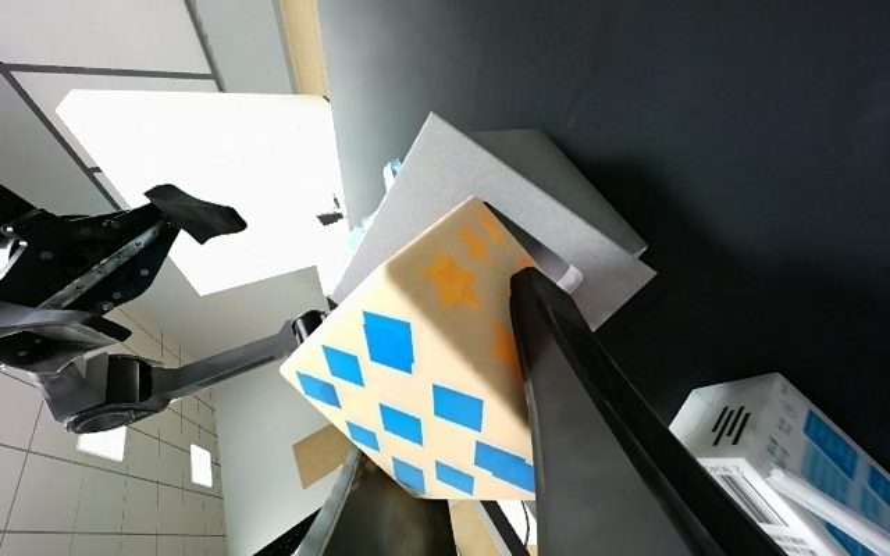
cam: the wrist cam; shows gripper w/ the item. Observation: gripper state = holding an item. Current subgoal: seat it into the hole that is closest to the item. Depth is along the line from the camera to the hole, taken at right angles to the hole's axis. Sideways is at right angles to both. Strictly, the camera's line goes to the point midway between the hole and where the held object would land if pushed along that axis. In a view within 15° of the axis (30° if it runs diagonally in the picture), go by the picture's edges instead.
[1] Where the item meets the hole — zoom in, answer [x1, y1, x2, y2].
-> [380, 120, 730, 470]
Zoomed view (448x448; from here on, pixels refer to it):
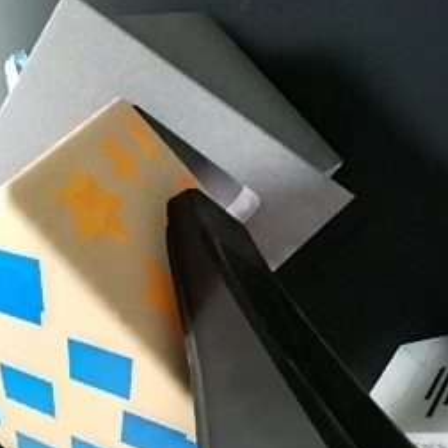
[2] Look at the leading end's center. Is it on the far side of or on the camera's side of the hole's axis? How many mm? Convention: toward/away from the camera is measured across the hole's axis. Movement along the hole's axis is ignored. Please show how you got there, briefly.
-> Leading end at (120, 223), hole at (139, 213)
Gap along the axis ≈ 23.7 mm
Pushed straight in, it lands at (129, 205)
Its miss has a component of 3.1 px towards the camera
Scale that way ≈ 2.54 px/mm
Offset = 3.1 / 2.54 = 1.2 mm
Final answer: 1.2 mm to the camera's side
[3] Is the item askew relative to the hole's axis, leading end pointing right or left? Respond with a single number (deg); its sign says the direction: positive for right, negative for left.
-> 1
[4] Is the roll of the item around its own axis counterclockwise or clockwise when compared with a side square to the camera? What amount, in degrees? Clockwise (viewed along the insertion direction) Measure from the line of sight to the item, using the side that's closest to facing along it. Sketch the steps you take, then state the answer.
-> Across its leading end, its midline runs from (58, 157) to (178, 286)
Square to the camera, that would run from (43, 182) to (201, 268)
So it's rolled about 23° clockwise
Final answer: 23° clockwise
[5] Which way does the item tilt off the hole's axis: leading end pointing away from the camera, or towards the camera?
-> towards
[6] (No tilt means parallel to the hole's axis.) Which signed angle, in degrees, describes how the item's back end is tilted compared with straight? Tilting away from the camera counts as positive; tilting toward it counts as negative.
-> +16°
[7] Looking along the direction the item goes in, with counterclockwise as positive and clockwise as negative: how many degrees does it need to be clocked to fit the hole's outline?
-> 13°
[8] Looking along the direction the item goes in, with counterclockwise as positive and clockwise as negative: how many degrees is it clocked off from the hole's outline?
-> -13°
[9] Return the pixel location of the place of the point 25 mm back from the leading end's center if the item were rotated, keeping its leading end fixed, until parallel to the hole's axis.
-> (104, 254)
